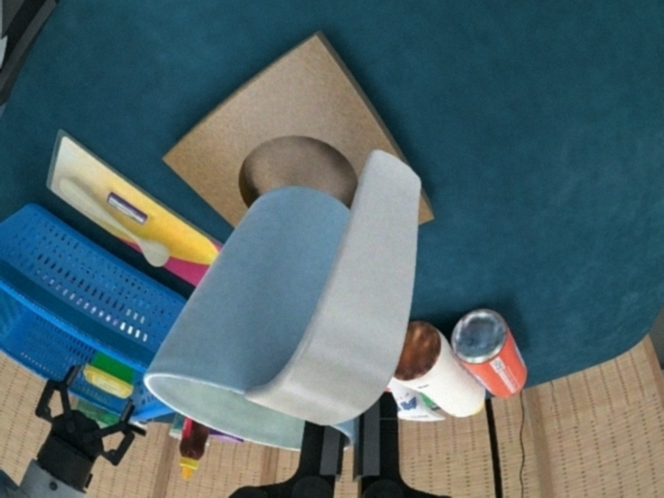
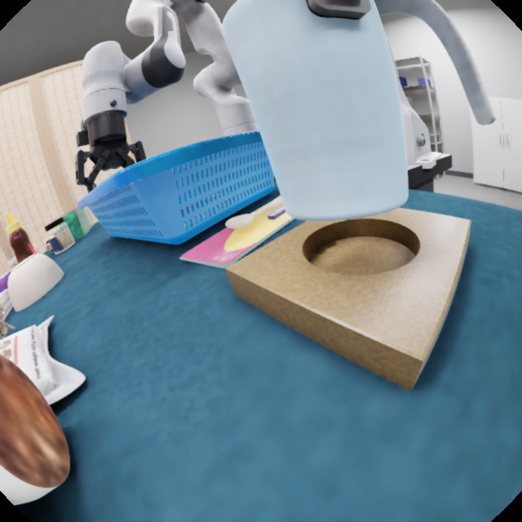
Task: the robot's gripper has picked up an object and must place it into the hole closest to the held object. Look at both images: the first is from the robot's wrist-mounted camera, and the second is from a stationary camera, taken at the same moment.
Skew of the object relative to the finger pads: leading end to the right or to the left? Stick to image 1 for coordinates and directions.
Right
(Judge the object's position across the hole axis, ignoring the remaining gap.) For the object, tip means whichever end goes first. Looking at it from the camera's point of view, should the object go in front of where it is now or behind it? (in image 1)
front
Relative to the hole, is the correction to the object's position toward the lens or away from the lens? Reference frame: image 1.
Toward the lens
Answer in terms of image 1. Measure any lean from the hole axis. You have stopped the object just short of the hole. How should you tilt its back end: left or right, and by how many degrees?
Right, 6°
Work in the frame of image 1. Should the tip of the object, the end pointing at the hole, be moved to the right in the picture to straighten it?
No
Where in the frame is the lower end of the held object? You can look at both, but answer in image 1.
[303, 232]
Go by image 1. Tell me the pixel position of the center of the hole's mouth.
[297, 190]
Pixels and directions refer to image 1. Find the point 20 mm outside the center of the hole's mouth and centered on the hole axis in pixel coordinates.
[292, 211]
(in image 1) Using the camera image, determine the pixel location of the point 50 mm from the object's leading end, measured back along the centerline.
[279, 308]
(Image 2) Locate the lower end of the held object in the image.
[347, 204]
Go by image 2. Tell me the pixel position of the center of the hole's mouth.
[360, 240]
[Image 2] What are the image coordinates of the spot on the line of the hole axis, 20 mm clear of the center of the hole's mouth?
[358, 208]
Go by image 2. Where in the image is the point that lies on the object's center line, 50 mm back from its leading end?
[327, 107]
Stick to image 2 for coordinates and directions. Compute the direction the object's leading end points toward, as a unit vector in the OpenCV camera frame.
[0.23, 0.90, 0.37]
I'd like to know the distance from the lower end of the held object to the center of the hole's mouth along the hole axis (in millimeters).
26 mm
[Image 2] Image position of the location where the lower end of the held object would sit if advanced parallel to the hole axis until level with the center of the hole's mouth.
[351, 249]
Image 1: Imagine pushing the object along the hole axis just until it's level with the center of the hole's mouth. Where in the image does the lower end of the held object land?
[309, 203]
